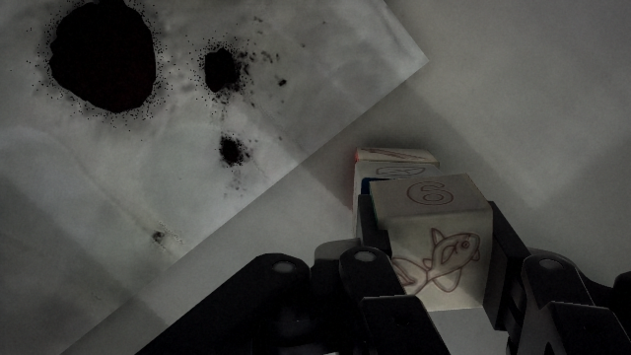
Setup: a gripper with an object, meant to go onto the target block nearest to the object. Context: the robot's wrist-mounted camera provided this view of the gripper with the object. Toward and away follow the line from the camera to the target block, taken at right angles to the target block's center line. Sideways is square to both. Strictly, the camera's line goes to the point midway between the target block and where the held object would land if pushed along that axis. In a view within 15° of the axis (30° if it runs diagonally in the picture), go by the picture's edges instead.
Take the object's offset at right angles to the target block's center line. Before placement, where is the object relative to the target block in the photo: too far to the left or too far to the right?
It's too far to the right.
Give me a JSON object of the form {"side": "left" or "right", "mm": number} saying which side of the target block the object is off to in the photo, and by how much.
{"side": "right", "mm": 4}
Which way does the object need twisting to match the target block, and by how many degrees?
Clockwise, 8°
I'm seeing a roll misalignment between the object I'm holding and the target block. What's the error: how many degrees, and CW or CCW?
8° CCW
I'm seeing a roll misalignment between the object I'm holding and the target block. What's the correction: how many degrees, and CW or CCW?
8° CW
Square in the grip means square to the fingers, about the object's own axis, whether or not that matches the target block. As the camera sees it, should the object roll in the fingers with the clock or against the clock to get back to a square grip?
with the clock
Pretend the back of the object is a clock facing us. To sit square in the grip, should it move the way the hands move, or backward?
It should move the way the hands move, 8°.
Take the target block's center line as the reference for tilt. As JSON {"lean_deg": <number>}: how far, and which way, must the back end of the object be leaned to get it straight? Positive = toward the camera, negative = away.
{"lean_deg": 6}
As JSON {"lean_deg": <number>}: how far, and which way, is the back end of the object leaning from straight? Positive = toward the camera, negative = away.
{"lean_deg": -6}
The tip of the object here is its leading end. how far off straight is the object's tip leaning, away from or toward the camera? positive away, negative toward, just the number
-6°
